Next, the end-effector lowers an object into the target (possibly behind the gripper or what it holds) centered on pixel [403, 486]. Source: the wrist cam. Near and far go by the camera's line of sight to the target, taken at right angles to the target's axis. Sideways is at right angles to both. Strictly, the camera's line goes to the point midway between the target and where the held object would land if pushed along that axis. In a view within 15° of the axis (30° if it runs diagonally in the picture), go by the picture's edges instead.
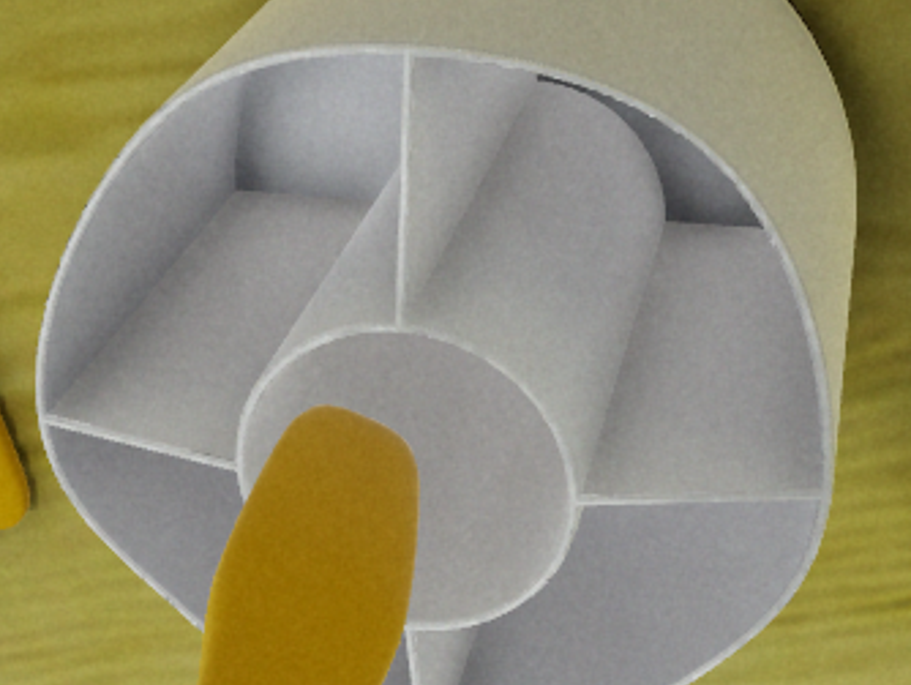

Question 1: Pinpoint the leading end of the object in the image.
(359, 429)
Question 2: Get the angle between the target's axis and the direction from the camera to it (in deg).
33
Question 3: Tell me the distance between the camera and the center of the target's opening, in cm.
26.7 cm
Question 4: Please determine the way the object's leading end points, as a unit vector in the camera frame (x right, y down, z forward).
[0.08, -0.53, 0.84]
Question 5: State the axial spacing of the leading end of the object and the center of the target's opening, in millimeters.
16
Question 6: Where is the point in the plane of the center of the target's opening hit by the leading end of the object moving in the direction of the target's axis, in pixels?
(388, 375)
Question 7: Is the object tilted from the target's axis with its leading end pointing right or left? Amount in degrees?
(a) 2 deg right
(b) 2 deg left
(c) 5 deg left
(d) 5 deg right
c
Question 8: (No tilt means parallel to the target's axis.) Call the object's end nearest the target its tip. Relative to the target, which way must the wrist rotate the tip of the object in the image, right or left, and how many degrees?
Right, 5 degrees
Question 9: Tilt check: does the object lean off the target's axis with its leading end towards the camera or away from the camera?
away
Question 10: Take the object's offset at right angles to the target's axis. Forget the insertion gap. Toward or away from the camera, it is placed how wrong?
Too much toward the camera
